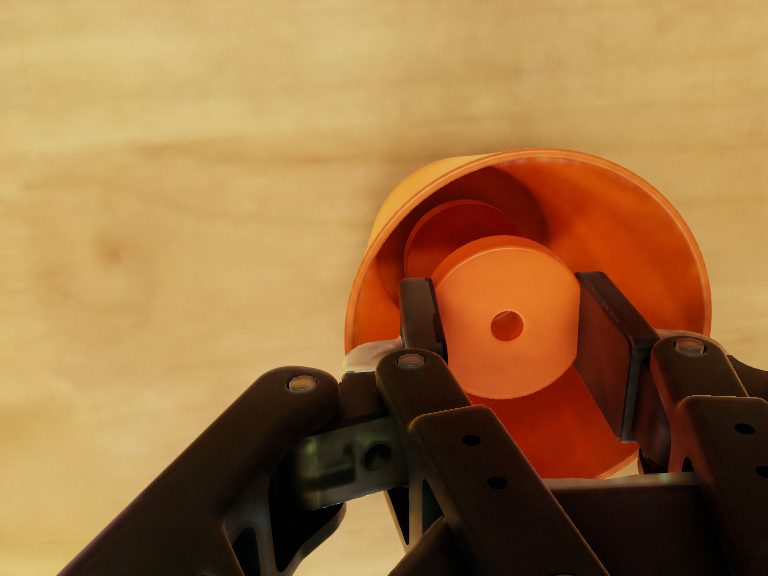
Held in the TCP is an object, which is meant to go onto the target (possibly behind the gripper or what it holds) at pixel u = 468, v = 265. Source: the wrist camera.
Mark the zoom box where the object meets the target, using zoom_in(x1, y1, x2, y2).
zoom_in(340, 160, 620, 440)
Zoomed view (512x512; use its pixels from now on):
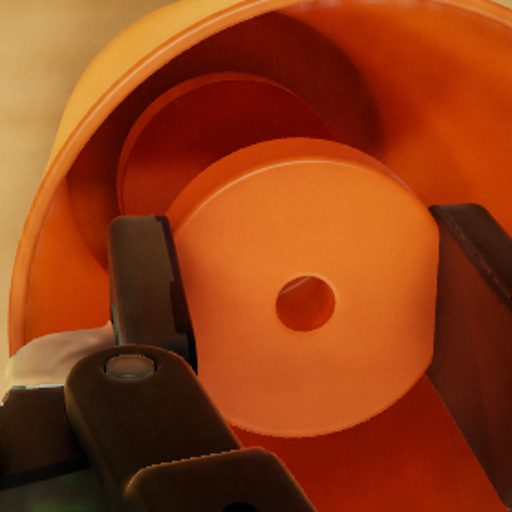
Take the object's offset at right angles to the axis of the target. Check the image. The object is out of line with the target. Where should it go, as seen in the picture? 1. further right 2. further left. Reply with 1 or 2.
1
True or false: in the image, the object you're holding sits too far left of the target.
True
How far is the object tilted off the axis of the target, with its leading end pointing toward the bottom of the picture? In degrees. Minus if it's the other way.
-3
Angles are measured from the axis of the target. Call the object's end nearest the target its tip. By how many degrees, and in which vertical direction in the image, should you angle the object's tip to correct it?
3° down
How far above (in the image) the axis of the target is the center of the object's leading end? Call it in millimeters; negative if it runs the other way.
1
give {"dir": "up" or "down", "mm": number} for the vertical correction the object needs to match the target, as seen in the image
{"dir": "down", "mm": 1}
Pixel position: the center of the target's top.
(234, 193)
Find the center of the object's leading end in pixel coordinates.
(289, 274)
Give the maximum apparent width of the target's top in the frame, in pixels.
229
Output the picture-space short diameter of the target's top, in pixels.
216
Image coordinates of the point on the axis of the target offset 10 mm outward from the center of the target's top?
(246, 208)
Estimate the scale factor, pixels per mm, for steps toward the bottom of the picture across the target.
6.0
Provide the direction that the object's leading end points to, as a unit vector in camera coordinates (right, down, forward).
[-0.04, -0.32, 0.95]
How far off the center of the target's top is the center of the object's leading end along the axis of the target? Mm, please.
47 mm
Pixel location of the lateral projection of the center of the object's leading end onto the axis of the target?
(300, 282)
